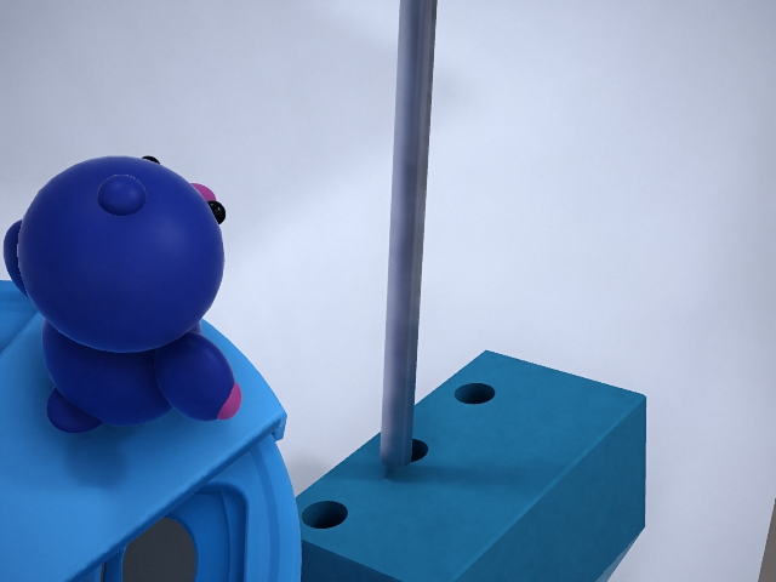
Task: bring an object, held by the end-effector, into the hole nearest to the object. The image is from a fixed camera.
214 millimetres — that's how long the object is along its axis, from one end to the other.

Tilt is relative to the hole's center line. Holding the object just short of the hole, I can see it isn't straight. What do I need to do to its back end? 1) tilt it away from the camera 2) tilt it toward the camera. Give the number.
1
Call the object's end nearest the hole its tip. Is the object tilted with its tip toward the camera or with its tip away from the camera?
It's tilted 3° with its tip away from the camera.
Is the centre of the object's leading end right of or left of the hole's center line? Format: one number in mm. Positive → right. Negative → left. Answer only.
-2
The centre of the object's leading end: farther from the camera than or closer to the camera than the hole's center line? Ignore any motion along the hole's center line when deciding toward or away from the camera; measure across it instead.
Closer
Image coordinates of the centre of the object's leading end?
(395, 459)
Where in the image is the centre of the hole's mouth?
(404, 450)
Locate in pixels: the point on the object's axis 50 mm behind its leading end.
(417, 219)
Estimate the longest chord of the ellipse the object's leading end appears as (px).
32 px
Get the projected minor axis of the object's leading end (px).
19 px
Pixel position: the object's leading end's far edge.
(394, 449)
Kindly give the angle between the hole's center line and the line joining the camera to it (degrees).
57 degrees
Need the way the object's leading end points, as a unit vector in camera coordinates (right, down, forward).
[-0.07, 0.87, 0.48]
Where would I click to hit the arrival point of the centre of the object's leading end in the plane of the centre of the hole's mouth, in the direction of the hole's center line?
(396, 472)
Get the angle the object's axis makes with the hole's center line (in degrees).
9 degrees
